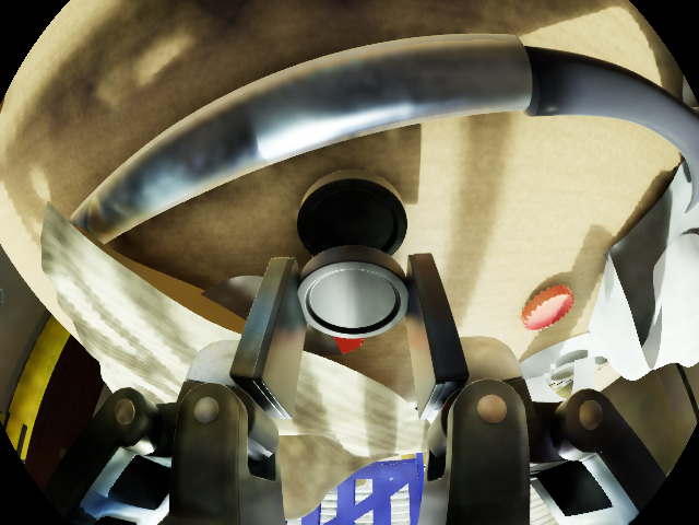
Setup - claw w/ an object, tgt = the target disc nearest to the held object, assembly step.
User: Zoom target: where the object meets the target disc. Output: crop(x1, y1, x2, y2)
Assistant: crop(200, 120, 470, 390)
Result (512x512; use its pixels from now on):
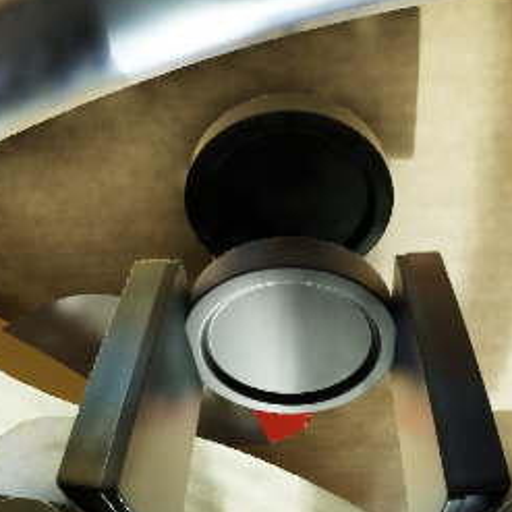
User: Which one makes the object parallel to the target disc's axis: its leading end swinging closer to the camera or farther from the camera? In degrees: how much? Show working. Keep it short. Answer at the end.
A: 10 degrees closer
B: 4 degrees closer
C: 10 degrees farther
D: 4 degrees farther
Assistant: Leading end at (290, 320)
10 mm back along its center line: (289, 369)
If it were straight, that would be at (290, 372)
The difference has a component of 2.7 px closer to the camera
At about 4.12 px/mm, that's 2.7 / 4.12 = 0.7 mm
Its back end leans asin(0.7 / 10) = 4° that way, so its leading end points farther from the camera
Answer: B
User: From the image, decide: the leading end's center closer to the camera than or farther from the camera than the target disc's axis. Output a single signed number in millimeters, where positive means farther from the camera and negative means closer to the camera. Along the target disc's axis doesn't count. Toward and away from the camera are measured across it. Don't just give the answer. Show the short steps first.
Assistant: Leading end at (290, 320), target disc at (289, 208)
Gap along the axis ≈ 9.8 mm
Pushed straight on, it lands at (290, 276)
Its miss has a component of 68.6 px farther from the camera
Scale that way ≈ 4.83 px/mm
Offset = 68.6 / 4.83 = 14.2 mm
Answer: 14.2
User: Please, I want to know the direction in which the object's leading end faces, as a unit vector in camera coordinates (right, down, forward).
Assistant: [0.02, -0.62, 0.78]
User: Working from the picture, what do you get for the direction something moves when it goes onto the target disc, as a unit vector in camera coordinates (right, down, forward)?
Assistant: [0.01, -0.68, 0.74]
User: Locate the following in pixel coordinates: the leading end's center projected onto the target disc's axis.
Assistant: (289, 250)
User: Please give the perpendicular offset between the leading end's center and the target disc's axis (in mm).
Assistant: 14.2 mm
